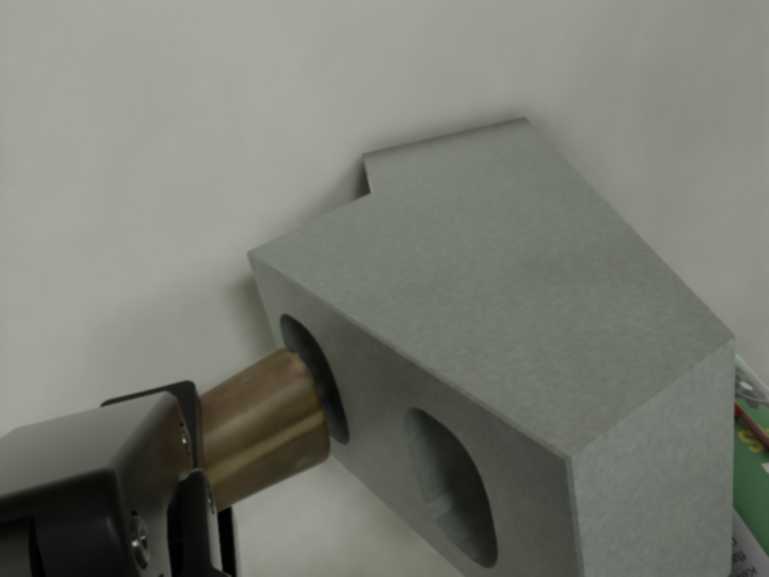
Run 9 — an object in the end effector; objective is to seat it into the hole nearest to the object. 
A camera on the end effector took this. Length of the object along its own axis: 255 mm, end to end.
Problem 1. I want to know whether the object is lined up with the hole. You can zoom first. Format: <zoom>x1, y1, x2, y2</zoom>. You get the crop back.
<zoom>170, 230, 450, 510</zoom>
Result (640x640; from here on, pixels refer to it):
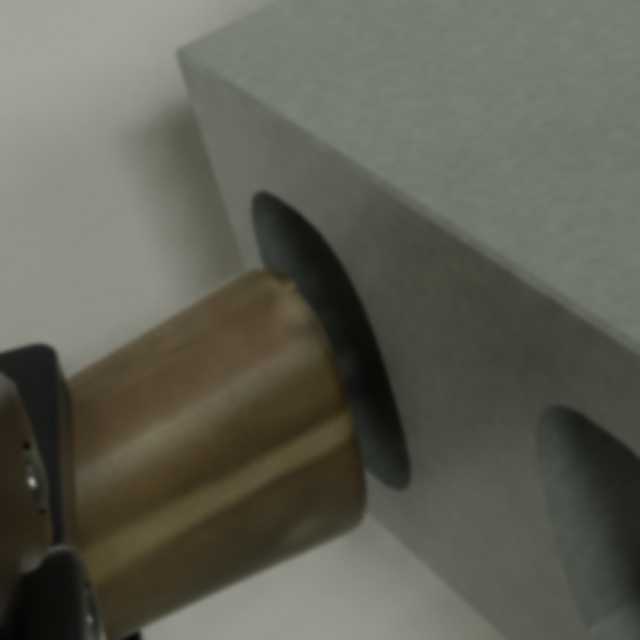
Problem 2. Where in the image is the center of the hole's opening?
[330, 344]
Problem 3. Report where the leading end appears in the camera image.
[316, 394]
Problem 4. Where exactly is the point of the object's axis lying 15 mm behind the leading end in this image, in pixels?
[197, 456]
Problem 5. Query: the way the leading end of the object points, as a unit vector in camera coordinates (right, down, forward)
[0.80, -0.37, 0.46]
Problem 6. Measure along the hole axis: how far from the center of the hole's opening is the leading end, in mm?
4.3 mm
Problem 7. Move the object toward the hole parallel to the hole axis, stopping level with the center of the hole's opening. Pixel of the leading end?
[347, 376]
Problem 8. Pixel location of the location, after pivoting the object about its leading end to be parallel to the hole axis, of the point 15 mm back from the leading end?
[199, 463]
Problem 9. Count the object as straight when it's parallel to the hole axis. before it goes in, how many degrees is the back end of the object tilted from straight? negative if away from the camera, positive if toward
+3°
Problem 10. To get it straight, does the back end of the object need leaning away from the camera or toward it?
Away from the camera
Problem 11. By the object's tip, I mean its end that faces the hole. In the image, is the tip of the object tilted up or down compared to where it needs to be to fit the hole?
down
